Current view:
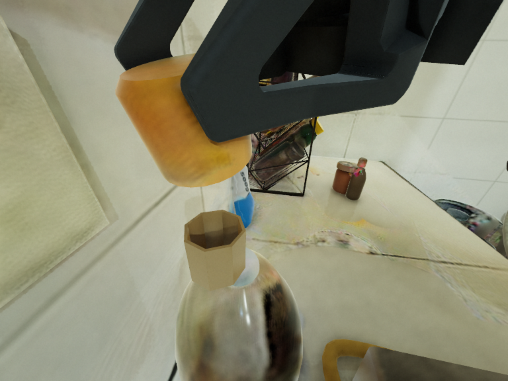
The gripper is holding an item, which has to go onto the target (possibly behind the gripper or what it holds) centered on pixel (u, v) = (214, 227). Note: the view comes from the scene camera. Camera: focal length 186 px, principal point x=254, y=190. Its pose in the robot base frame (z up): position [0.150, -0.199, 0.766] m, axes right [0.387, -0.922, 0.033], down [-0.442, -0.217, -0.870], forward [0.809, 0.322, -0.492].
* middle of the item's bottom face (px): x=207, y=155
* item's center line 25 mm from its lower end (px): x=181, y=78
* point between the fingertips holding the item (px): x=160, y=94
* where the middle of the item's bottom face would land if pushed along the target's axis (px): x=214, y=227
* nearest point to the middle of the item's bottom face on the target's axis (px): x=208, y=155

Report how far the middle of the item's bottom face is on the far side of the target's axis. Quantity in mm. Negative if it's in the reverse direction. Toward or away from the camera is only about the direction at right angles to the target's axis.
0.0

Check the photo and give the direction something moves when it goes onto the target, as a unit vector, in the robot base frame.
[0.00, 0.00, -1.00]

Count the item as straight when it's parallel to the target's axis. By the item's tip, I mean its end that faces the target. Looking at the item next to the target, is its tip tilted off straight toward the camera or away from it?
Its tip is tilted off away from the camera.

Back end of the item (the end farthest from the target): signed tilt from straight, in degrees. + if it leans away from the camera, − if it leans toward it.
-13°

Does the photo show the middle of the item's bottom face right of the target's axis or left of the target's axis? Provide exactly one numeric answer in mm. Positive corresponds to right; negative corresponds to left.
-0.3

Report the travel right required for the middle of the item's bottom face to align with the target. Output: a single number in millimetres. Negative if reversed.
0.3

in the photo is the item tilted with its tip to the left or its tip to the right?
right

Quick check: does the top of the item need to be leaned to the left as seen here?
No.
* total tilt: 17 deg
